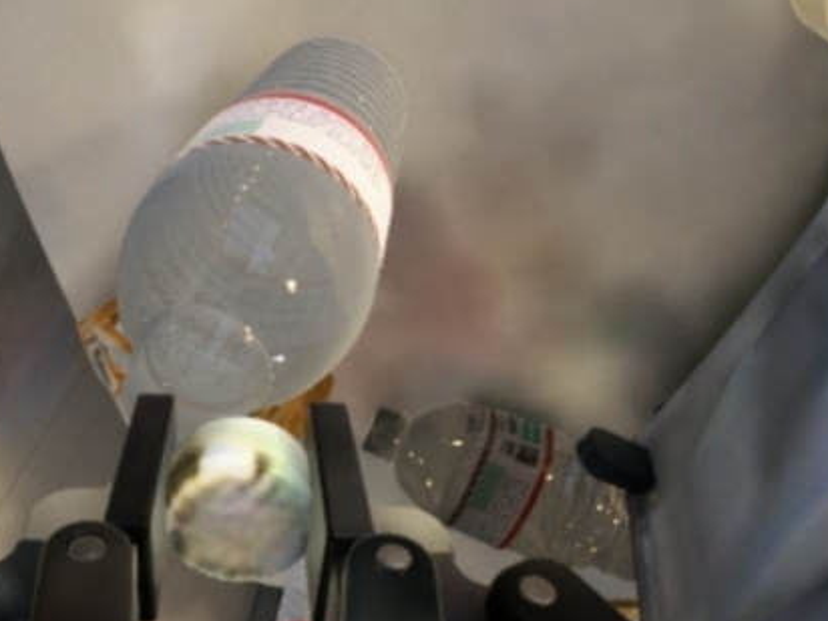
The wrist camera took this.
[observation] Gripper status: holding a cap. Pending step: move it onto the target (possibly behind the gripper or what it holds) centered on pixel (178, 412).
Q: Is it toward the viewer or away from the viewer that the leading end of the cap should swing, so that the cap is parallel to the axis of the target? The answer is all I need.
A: toward
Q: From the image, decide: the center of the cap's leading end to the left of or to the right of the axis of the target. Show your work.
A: Leading end at [240, 482], target at [178, 412]
Gap along the axis ≈ 7.7 mm
Pushed straight on, it lands at [250, 451]
Its miss has a component of 82.2 px to the right
Scale that way ≈ 5.22 px/mm
Offset = 82.2 / 5.22 = 15.7 mm
Answer: right
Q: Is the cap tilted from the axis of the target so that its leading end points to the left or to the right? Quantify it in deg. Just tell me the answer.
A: 7 degrees left
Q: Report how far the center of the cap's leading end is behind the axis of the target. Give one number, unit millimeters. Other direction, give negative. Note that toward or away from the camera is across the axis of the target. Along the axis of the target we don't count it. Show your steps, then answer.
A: Leading end at [240, 482], target at [178, 412]
Gap along the axis ≈ 7.7 mm
Pushed straight on, it lands at [250, 451]
Its miss has a component of 8.8 px away from the viewer
Scale that way ≈ 3.34 px/mm
Offset = 8.8 / 3.34 = 2.6 mm
Answer: 2.6
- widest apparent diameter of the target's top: 126 px
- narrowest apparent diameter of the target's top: 81 px
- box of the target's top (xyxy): [120, 363, 239, 455]
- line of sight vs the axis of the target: 50 degrees
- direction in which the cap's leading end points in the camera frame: [-0.03, -0.40, 0.91]
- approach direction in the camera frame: [0.23, -0.66, 0.71]
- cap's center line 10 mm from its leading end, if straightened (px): [225, 524]
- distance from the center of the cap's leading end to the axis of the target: 16.0 mm
